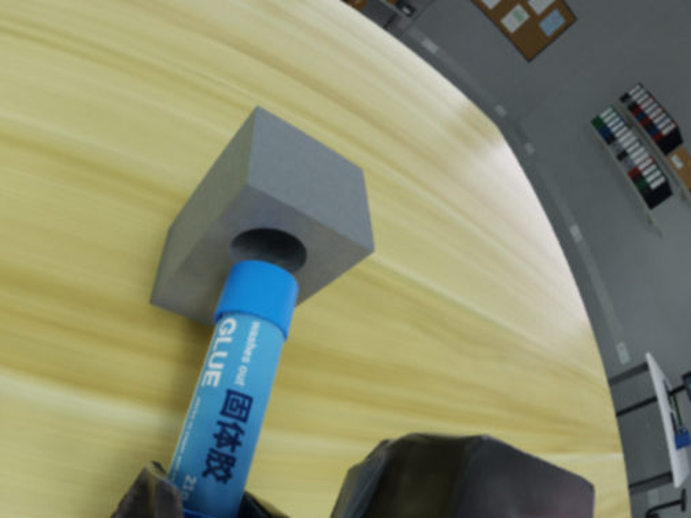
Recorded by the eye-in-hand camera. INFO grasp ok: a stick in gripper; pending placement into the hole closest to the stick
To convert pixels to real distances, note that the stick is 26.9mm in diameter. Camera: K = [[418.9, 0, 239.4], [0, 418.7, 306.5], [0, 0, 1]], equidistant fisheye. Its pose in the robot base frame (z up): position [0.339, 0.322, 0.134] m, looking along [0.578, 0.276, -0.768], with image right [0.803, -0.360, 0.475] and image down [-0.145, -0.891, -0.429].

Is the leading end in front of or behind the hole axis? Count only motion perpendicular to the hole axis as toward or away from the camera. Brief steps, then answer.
Leading end at [263, 280], hole at [267, 254]
Gap along the axis ≈ 5.7 mm
Pushed straight in, it lands at [264, 268]
Its miss has a component of 14.3 px away from the viewer
Scale that way ≈ 1.68 px/mm
Offset = 14.3 / 1.68 = 8.5 mm
Answer: behind
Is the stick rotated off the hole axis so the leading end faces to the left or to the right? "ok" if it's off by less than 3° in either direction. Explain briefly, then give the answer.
Leading end at [263, 280]
50 mm back along its center line: [226, 409]
If it were straight, that would be at [252, 410]
The difference has a component of 27.1 px to the left
At about 3.15 px/mm, that's 27.1 / 3.15 = 8.6 mm
Its back end leans asin(8.6 / 50) = 10° that way, so its leading end points to the right
Answer: right
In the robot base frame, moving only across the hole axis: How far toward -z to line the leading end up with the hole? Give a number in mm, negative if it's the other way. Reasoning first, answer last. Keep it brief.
Move to the right ≈ 0.6 mm, along [0.76, -0.44, 0.48]
Move away from the viewer ≈ -8.5 mm, along [0.41, -0.24, -0.88]
z: 0.6 × 0.48 + -8.5 × -0.88 = 7.8 mm
Answer: -7.8
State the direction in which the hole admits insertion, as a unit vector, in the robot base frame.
[0.51, 0.86, 0.00]
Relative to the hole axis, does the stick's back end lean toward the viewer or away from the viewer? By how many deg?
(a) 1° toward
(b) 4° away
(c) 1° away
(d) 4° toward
b
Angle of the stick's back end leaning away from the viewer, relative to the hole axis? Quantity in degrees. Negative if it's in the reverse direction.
4
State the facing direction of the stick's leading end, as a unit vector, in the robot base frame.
[0.60, 0.79, 0.14]
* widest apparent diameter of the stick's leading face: 71 px
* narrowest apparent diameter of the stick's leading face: 36 px
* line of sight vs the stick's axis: 59°
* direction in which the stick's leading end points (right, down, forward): [0.27, -0.85, 0.45]
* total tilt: 11°
